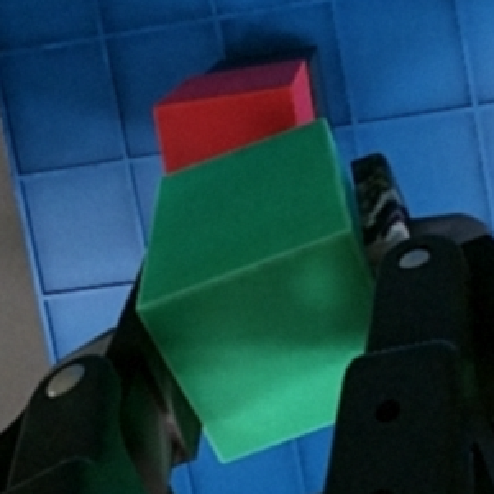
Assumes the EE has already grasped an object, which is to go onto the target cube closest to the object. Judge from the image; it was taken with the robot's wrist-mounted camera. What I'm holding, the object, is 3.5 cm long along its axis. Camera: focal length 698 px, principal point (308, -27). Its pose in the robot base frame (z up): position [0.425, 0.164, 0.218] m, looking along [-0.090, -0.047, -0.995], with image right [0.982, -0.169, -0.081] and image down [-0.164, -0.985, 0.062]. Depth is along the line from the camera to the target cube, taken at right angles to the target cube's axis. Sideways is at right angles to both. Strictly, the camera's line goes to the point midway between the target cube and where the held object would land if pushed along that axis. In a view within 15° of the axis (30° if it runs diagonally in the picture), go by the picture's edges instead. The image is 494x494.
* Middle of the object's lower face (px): (272, 215)
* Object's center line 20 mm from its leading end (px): (277, 285)
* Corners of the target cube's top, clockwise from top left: (150, 105), (292, 84), (317, 226), (176, 245)
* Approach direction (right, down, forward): [0.08, -0.06, 0.99]
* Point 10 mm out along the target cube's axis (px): (225, 180)
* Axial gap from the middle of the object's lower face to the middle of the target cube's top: 25.9 mm
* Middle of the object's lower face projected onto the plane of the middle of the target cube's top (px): (286, 171)
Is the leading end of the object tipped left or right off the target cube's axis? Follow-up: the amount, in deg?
15 degrees left
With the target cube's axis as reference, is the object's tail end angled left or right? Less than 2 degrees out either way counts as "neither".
Right
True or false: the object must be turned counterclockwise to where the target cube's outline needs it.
False
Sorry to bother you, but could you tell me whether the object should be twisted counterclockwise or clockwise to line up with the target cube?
Clockwise
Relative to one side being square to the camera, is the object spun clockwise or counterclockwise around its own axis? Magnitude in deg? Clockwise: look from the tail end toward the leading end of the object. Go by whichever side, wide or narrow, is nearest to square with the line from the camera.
17 degrees counterclockwise
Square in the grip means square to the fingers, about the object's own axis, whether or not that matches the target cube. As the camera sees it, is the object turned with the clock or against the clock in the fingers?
with
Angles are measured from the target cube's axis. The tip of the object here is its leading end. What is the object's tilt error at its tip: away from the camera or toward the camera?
The tip is off by 9° toward the camera.
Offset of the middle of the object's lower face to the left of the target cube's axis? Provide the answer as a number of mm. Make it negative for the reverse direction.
-12.3
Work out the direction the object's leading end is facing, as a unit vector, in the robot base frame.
[-0.13, 0.26, -0.96]
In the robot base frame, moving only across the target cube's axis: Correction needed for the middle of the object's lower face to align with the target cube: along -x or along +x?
-x
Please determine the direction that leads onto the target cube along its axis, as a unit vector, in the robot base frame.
[0.00, 0.00, -1.00]
